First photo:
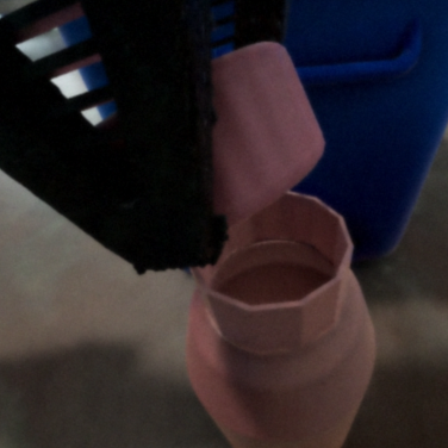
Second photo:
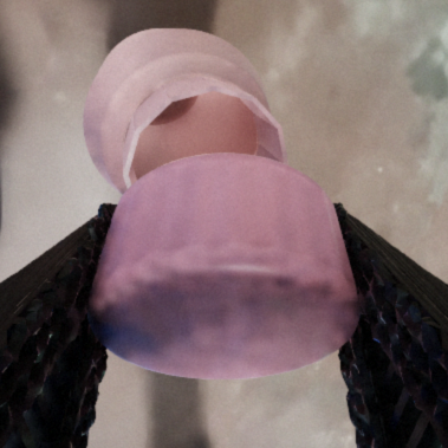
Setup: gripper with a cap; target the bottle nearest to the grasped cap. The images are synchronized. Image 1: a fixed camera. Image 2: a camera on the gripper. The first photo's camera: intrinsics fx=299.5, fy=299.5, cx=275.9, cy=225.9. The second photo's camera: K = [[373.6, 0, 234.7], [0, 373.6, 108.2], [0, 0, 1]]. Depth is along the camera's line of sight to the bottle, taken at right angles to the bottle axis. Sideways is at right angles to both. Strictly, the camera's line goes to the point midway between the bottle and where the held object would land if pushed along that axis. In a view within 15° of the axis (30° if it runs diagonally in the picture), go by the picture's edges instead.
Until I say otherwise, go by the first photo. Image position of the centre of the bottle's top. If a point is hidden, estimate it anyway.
[269, 238]

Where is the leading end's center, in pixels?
[232, 194]

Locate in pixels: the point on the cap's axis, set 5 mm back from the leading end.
[222, 178]

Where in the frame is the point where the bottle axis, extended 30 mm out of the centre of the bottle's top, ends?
[259, 145]

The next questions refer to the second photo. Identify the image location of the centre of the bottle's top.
[211, 169]

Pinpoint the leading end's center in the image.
[225, 224]

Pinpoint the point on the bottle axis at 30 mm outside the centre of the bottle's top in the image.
[242, 220]

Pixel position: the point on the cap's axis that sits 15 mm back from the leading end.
[225, 283]

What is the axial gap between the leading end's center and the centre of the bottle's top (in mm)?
15.8

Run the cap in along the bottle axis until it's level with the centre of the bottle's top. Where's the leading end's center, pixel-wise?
[211, 197]

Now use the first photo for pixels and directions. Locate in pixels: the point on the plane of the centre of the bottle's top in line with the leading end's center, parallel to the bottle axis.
[240, 237]

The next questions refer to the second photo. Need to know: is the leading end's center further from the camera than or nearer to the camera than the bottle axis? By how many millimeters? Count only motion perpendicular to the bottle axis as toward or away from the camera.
7.6 mm further

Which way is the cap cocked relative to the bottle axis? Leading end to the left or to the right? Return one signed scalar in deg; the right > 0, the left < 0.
+24.1

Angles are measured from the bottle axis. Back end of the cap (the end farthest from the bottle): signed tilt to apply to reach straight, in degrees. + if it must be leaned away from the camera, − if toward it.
-17.9°
